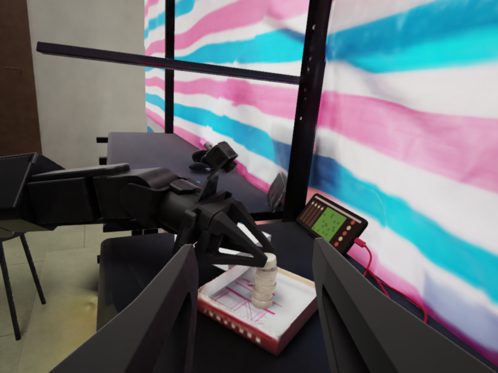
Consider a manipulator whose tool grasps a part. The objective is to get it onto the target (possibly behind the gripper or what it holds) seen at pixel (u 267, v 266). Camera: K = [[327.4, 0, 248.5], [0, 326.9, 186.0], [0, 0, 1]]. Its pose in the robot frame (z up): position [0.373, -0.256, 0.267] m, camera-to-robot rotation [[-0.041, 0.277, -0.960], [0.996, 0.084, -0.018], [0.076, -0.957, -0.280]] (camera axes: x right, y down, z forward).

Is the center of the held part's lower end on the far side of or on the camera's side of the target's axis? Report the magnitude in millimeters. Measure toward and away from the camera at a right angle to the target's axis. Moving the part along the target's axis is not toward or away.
Can't tell exactly from this view: somewhere between 15.0 mm to the camera's side and 4.0 mm to the camera's side. I'd look again from closer, or from another side.

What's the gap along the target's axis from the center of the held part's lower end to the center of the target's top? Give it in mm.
6.0 mm

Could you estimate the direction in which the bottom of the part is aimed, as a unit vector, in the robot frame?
[0.06, 0.16, -0.99]

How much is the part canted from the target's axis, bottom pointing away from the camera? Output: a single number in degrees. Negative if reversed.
-2.8

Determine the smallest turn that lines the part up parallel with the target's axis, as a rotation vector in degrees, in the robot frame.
[-9, 3, 0]

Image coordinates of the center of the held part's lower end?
[265, 264]

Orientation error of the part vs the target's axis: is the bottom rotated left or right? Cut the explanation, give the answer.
Right

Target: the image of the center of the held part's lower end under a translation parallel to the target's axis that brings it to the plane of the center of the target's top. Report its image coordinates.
[265, 269]

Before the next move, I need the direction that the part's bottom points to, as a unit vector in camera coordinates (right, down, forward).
[0.08, 0.97, 0.22]

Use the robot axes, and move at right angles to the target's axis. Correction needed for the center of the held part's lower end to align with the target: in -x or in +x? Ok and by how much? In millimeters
Hard to tell from this view: somewhere between 8.0 mm -x and 2.0 mm +x. A closer look or another angle would help.

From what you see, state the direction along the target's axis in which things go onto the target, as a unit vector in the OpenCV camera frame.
[-0.08, 0.96, 0.28]
